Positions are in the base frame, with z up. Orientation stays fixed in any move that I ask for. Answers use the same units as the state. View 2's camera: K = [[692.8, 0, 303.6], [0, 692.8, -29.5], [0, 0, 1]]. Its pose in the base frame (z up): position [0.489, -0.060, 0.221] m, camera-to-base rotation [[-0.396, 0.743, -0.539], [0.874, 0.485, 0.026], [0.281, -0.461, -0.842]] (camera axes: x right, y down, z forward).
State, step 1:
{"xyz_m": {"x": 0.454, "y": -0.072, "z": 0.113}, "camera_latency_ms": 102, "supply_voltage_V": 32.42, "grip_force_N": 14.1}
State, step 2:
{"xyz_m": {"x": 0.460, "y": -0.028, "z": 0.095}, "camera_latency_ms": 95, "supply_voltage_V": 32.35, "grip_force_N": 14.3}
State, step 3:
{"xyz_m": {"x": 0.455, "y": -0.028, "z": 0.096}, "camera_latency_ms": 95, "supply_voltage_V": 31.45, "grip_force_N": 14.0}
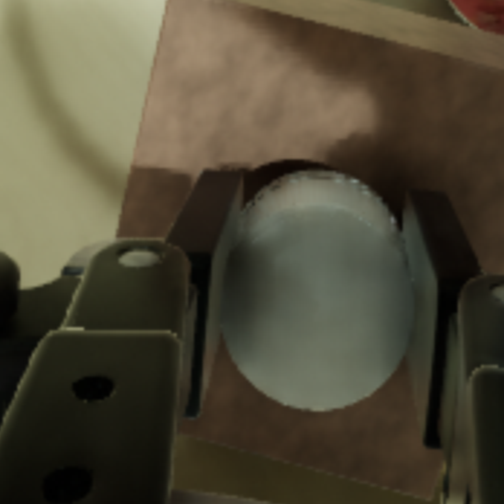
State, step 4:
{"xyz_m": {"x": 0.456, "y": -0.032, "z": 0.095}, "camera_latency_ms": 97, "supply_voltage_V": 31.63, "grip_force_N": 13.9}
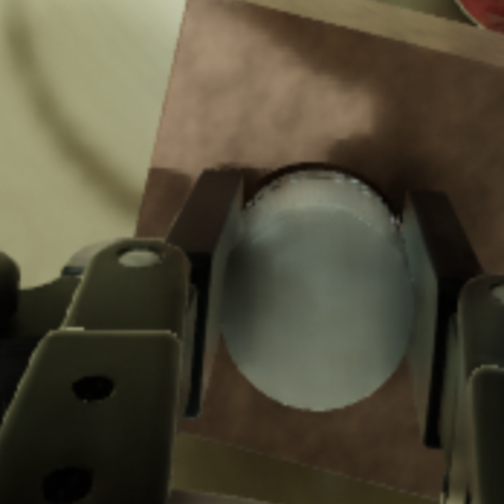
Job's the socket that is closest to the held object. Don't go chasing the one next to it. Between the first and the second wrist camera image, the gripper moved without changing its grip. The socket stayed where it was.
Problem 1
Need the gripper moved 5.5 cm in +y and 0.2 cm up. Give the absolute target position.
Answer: {"x": 0.456, "y": 0.023, "z": 0.097}
